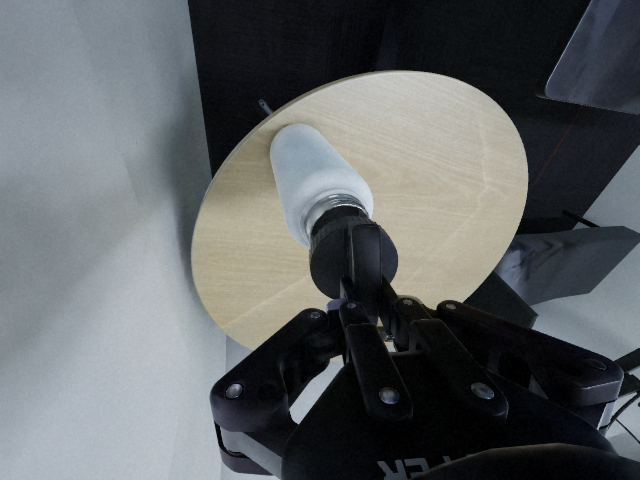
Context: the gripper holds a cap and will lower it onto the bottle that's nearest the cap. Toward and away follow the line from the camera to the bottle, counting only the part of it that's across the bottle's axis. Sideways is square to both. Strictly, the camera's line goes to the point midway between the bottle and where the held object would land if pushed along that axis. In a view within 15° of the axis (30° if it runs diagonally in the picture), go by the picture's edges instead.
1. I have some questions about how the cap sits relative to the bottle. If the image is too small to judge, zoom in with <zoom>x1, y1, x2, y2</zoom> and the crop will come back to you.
<zoom>220, 160, 430, 370</zoom>
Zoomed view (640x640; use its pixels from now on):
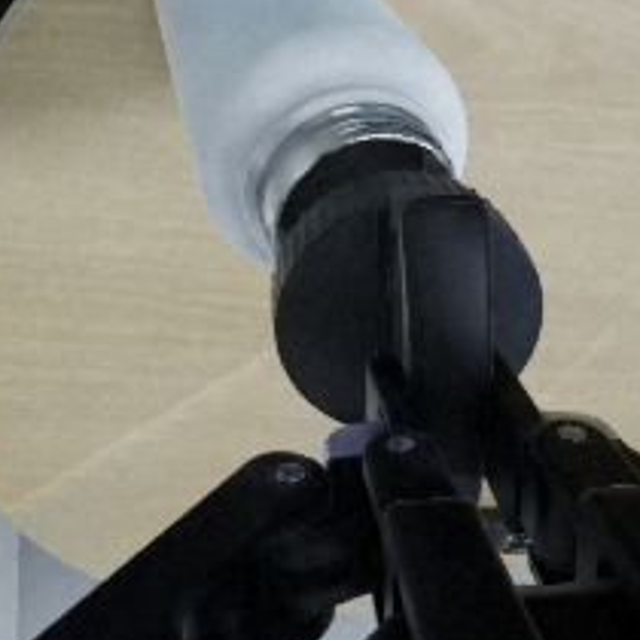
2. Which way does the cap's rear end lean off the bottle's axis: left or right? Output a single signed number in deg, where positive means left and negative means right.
4
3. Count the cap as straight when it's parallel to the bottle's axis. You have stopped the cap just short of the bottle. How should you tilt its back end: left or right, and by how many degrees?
Right, 4°
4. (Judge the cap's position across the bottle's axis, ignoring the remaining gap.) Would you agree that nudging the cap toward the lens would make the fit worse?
No
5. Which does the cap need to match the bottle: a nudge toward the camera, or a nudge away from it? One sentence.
It needs a nudge toward the camera.
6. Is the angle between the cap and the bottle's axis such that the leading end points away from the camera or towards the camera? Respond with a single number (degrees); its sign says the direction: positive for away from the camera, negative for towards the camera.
15
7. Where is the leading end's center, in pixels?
[396, 287]
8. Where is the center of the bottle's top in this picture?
[368, 223]
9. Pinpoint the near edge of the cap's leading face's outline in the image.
[343, 182]
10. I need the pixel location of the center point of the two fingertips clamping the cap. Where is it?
[432, 392]
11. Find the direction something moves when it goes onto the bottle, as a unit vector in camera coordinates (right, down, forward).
[-0.23, -0.57, 0.79]
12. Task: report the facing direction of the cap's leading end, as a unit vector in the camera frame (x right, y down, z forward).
[-0.06, -0.41, 0.91]
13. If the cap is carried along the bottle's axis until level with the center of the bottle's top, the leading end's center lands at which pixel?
[374, 245]
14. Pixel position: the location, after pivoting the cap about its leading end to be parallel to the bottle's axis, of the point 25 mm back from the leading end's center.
[428, 349]
